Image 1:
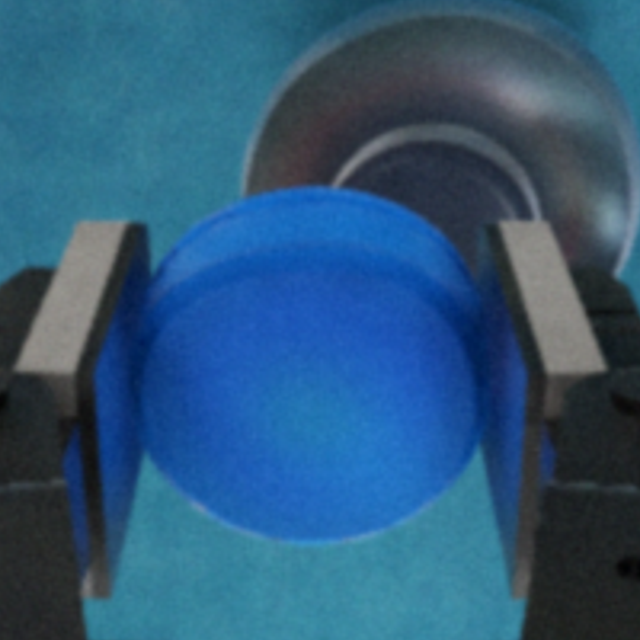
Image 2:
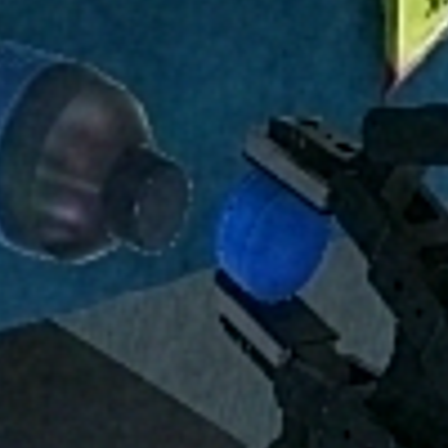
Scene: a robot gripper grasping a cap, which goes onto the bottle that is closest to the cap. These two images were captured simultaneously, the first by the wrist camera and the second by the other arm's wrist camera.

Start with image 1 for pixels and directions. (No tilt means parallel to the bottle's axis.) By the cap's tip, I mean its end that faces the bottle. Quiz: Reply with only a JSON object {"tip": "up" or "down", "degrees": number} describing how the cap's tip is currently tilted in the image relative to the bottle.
{"tip": "up", "degrees": 13}

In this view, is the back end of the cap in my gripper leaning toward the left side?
No

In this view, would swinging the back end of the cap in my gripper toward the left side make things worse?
No

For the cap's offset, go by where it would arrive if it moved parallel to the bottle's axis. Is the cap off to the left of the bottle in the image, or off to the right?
It's off to the left.

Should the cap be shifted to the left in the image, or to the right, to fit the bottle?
It should be shifted to the right.

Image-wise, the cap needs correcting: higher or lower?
Higher

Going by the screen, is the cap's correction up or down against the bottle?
The correction is up on the screen.

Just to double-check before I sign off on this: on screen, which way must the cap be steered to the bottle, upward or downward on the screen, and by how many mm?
Upward, 1.5 mm
